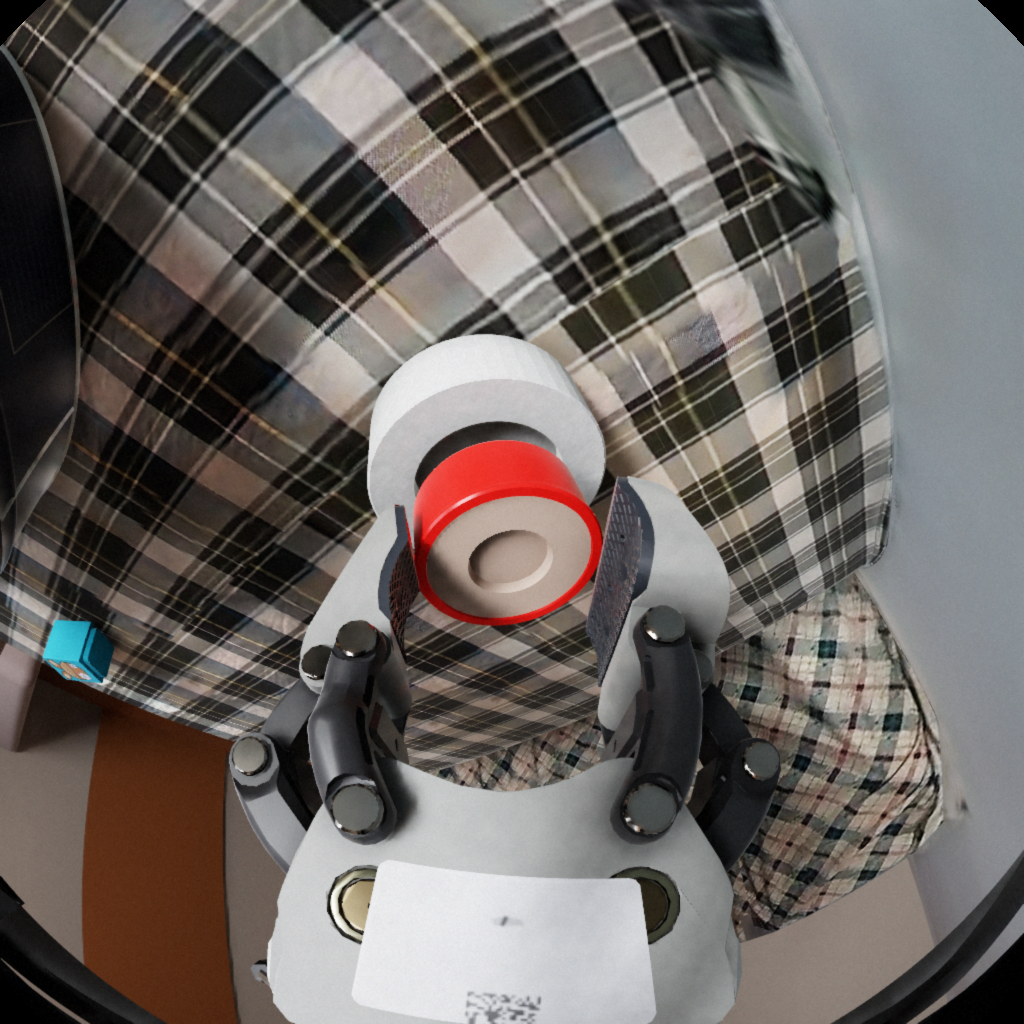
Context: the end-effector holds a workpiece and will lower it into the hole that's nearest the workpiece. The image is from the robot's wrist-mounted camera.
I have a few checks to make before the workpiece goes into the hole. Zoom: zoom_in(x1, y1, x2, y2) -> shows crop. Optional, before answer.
zoom_in(330, 300, 630, 600)
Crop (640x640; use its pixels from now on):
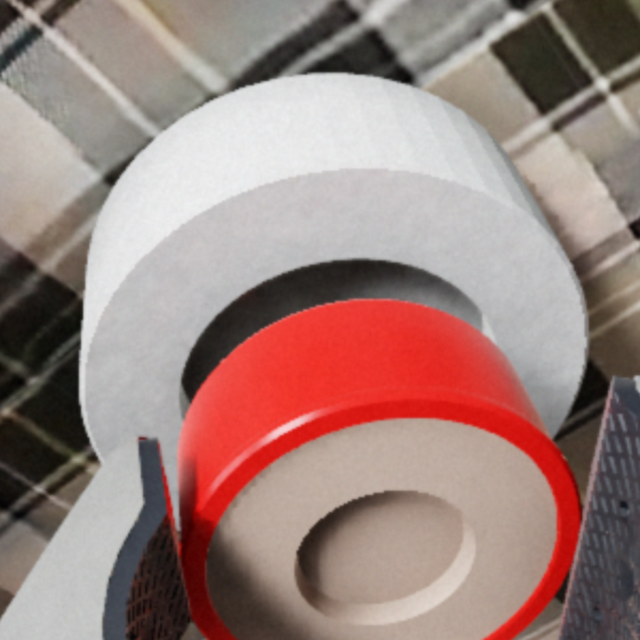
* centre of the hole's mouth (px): (341, 393)
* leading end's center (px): (355, 449)
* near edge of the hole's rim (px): (312, 264)
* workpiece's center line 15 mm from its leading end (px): (373, 517)
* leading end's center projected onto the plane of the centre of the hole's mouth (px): (336, 366)
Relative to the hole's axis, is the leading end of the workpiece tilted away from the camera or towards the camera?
away
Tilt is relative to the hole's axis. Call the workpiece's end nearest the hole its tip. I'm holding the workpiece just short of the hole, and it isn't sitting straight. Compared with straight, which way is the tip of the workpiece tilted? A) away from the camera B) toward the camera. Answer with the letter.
A
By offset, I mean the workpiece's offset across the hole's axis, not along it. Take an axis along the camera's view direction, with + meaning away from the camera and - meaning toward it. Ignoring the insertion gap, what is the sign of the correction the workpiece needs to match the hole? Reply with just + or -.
+
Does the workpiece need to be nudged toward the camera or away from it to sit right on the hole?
Away from it
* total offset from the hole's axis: 6 mm
